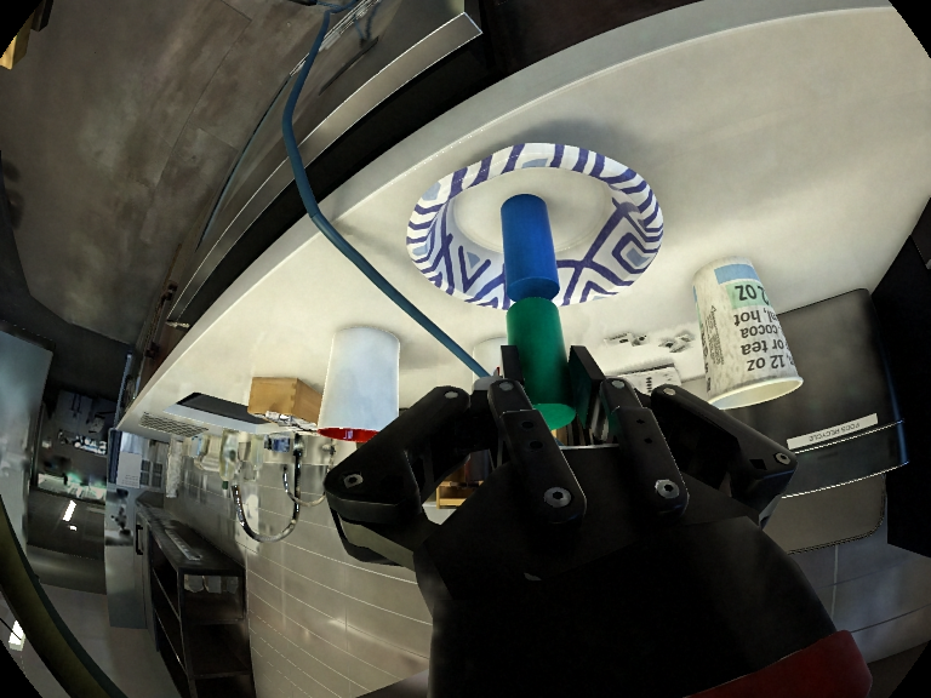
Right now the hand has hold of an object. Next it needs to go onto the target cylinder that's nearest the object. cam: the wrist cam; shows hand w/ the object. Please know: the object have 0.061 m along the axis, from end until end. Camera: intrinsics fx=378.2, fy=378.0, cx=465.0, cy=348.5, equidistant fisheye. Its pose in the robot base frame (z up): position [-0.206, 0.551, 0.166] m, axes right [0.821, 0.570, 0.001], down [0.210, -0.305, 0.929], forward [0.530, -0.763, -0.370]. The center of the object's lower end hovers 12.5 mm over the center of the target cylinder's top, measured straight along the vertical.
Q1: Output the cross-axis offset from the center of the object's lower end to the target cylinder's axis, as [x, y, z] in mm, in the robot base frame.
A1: [-0.2, 2.4, 0.0]
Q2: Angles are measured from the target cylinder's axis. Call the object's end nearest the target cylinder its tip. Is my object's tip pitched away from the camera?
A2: Yes.
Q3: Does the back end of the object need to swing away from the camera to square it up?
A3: Yes
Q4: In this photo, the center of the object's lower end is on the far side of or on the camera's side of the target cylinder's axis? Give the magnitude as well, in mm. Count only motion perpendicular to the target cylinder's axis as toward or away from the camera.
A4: Far side, 1.8 mm
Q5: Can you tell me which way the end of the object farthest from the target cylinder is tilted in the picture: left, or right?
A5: Right
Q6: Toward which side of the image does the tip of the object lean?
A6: Left
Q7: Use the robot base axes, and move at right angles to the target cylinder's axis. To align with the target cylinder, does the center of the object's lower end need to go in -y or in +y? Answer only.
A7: +y
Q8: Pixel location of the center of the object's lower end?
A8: (532,315)
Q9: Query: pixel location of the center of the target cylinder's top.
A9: (533,292)
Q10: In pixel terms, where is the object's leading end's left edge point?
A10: (505,317)
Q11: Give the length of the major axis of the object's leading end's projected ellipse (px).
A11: 53 px
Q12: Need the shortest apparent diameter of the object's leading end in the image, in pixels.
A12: 35 px
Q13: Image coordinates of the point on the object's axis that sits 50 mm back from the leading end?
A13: (542,397)
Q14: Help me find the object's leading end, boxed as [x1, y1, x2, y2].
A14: [505, 296, 558, 332]
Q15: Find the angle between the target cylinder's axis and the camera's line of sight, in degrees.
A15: 60.2°
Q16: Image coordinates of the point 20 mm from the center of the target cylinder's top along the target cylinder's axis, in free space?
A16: (536,326)
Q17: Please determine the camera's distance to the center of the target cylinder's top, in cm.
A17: 20.5 cm
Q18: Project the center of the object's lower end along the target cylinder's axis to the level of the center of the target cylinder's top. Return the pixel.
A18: (530,294)
